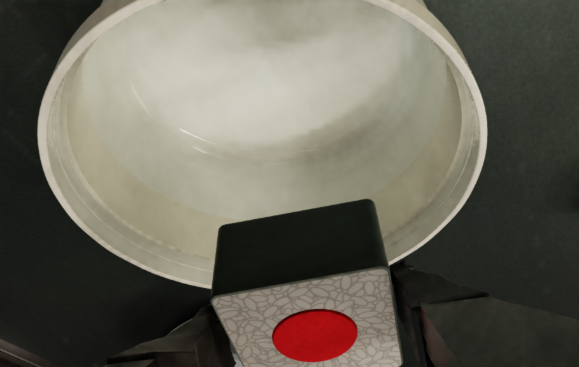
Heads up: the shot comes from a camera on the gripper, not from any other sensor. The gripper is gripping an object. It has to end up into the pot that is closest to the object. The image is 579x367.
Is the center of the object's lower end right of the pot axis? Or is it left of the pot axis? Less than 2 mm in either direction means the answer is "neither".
right
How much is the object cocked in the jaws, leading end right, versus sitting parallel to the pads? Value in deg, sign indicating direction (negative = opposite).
-1
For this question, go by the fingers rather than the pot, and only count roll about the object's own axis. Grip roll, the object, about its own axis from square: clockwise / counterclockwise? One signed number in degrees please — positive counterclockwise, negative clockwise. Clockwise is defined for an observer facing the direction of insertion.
-1
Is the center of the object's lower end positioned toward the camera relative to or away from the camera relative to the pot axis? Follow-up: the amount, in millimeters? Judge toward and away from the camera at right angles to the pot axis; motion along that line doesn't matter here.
away, 6.1 mm
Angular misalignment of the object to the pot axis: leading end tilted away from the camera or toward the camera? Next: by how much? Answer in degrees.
away, 8 deg
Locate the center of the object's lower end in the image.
(309,261)
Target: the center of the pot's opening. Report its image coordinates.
(272,180)
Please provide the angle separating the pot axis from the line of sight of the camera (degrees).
47 deg
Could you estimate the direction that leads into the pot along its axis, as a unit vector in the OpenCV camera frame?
[-0.08, -0.74, 0.67]
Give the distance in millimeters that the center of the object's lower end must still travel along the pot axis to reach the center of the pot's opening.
22.6 mm
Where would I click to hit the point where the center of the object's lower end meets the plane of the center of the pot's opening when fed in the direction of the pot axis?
(304,194)
